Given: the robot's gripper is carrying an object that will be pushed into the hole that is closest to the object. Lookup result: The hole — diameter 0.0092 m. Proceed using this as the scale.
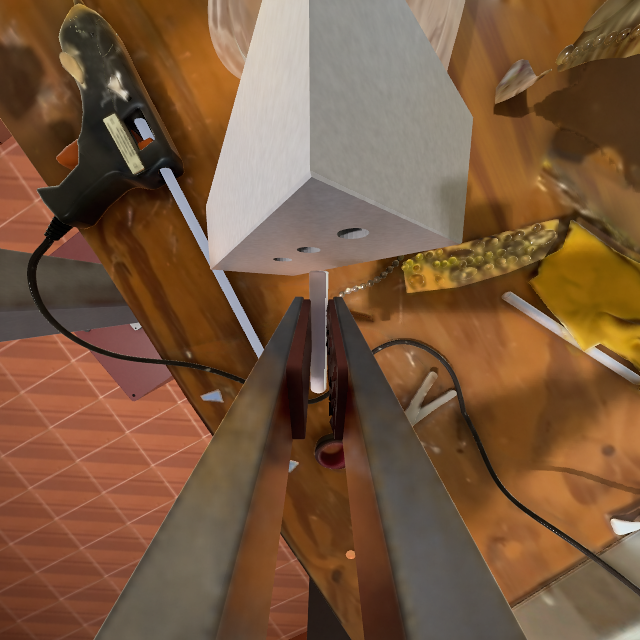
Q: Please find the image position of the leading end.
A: [318, 271]
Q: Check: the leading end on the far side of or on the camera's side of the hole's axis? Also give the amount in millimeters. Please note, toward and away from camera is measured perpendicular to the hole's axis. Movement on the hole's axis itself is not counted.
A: 3 mm to the camera's side
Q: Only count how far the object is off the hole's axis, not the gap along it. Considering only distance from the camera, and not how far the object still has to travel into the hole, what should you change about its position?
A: Move it farther from the camera
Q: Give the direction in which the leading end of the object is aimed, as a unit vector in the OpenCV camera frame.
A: [0.00, -0.95, -0.32]
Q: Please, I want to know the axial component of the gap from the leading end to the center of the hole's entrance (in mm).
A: 8
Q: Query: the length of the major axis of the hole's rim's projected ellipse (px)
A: 24
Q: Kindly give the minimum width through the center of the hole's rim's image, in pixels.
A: 6
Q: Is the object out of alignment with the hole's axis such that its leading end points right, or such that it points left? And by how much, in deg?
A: 0.2 degrees left
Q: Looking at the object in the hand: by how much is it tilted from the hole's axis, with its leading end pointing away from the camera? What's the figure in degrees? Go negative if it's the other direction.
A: -12.0
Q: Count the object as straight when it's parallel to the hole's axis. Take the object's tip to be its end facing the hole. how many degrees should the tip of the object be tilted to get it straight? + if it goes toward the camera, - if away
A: -12.0°
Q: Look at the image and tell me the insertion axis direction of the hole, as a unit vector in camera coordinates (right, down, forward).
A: [0.00, -0.99, -0.12]
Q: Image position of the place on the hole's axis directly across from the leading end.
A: [308, 272]
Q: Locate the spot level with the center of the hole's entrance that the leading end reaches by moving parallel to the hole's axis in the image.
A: [318, 248]
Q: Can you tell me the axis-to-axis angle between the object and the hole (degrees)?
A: 12.0
